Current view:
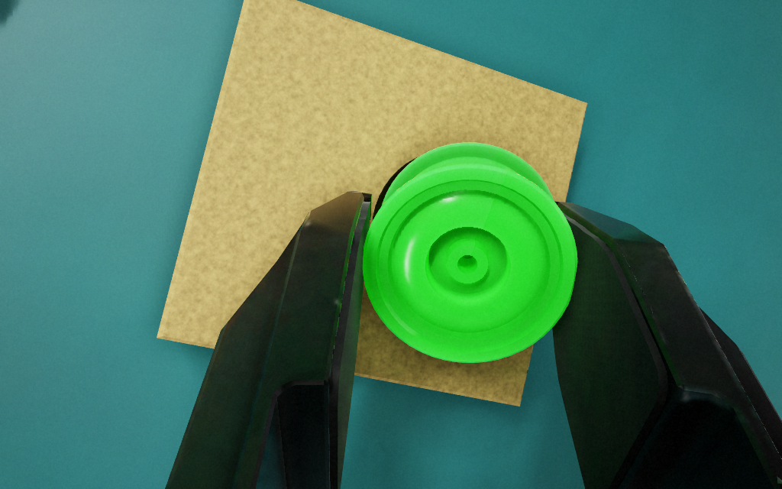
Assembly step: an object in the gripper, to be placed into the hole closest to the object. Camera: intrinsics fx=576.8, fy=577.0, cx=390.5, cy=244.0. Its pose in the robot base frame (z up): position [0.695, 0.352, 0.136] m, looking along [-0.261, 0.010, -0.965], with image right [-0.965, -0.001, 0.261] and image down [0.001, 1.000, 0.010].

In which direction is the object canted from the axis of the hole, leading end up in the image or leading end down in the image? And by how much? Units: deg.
Up, 18°
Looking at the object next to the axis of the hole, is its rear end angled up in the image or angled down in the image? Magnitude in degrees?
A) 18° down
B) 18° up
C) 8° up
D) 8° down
A
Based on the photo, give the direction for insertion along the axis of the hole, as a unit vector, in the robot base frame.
[0.00, 0.00, -1.00]
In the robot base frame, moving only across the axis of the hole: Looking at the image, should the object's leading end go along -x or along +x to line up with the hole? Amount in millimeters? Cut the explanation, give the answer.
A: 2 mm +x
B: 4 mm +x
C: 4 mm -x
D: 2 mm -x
D
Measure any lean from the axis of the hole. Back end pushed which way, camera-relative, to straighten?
Away from the camera.
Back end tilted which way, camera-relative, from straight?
Toward the camera.
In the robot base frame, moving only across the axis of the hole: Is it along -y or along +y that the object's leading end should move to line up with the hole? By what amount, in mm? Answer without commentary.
0 mm
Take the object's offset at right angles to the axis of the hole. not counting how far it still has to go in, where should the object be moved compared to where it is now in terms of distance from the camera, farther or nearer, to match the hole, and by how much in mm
farther, 2 mm
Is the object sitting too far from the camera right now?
No
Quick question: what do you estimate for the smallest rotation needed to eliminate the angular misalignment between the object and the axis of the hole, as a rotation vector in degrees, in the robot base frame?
[19, -21, 0]
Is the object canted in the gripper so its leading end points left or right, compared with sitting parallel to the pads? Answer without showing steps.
Right
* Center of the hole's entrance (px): (450, 231)
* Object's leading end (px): (466, 230)
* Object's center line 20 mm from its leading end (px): (467, 269)
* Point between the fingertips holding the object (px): (463, 207)
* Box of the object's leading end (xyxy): [379, 141, 557, 310]
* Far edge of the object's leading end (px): (556, 238)
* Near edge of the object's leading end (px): (379, 222)
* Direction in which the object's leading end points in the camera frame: [0.12, -0.33, 0.94]
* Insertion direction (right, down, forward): [-0.26, -0.01, 0.97]
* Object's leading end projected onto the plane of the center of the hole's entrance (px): (443, 231)
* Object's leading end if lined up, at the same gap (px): (474, 230)
